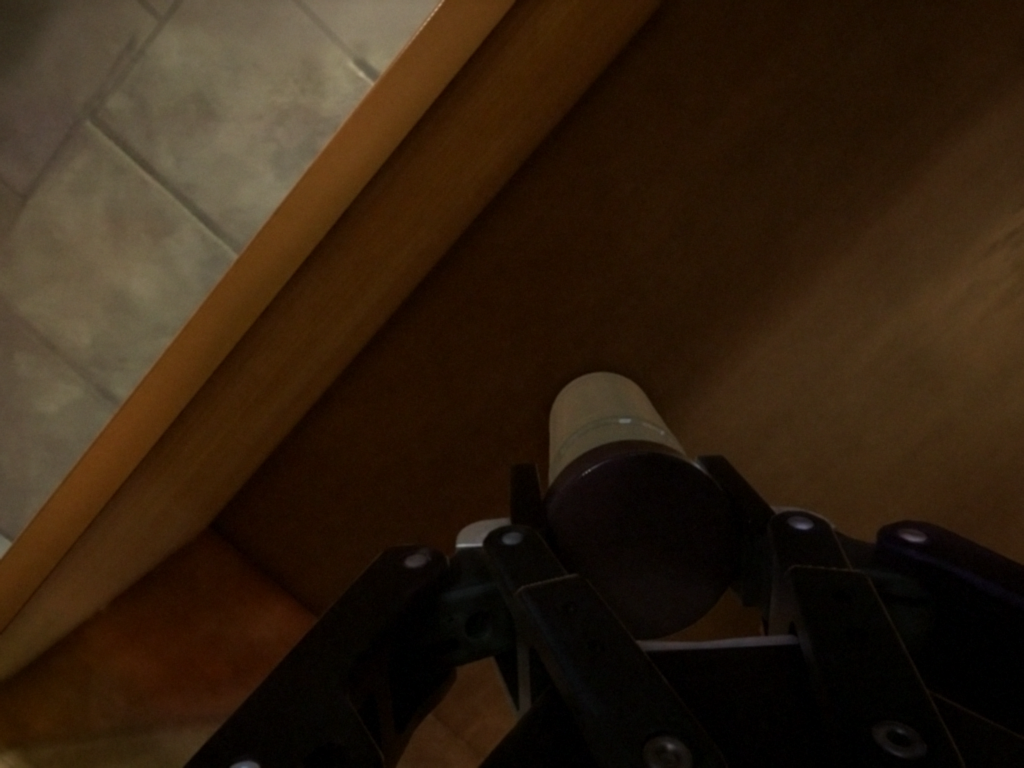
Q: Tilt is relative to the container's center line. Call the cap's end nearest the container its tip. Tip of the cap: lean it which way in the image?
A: Right

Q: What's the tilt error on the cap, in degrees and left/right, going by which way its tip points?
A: 5.4° left

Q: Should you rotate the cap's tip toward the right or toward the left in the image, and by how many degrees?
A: Toward the right, 5.4°

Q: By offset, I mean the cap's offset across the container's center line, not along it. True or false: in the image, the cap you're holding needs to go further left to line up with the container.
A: False

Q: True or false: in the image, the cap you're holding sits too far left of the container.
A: True

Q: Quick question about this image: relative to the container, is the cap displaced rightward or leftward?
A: It's displaced leftward.

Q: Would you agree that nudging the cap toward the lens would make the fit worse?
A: Yes

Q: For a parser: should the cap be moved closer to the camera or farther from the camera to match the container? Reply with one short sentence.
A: It should be moved farther from the camera.

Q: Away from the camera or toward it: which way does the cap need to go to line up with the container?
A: away
